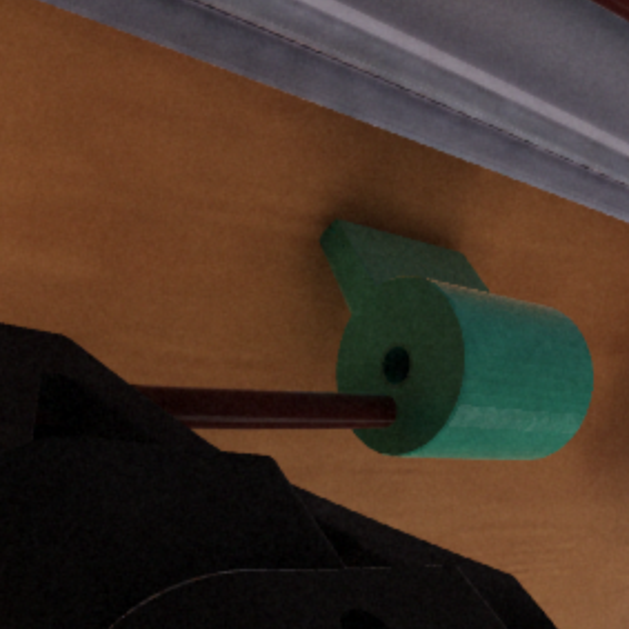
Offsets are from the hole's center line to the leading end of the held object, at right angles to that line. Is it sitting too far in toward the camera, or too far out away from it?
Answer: Too far in toward the camera
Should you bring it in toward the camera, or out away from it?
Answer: Out away from it
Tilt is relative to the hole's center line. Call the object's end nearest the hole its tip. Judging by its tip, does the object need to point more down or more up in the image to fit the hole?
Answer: down
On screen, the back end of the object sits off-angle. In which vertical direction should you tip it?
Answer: Up
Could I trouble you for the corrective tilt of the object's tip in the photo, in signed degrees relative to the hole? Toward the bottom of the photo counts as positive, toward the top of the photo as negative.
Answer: +3°
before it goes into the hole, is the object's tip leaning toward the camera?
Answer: no
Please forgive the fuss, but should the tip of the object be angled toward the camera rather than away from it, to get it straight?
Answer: Yes
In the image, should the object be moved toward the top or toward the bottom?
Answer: Top
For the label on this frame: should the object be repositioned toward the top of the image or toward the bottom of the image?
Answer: Top
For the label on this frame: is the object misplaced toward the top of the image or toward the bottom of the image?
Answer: Bottom
